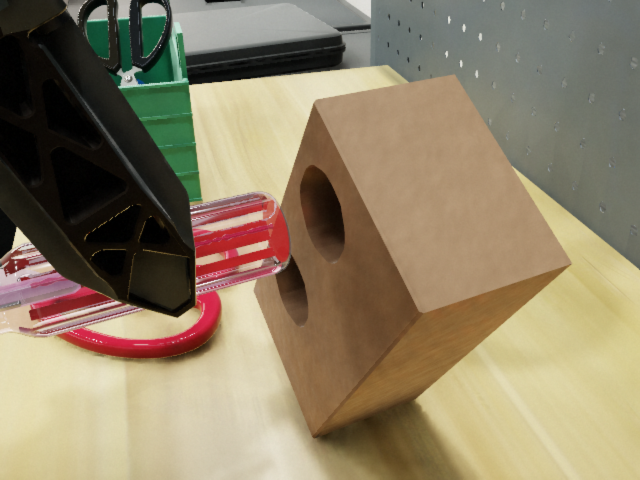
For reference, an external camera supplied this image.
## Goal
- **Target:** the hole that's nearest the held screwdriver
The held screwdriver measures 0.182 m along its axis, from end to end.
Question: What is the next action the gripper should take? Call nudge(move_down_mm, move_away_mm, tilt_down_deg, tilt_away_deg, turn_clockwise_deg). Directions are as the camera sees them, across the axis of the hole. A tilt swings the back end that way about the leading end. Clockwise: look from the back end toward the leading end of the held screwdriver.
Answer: nudge(-0.9, -1.5, 0, 0, 0)
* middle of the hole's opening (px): [321, 214]
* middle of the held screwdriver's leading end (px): [278, 229]
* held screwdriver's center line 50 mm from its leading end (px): [83, 278]

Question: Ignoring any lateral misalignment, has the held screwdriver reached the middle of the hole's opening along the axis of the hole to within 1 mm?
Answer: no
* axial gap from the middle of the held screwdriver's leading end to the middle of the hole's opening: 12.3 mm
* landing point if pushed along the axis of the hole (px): [320, 218]
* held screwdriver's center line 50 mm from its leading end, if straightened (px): [83, 279]
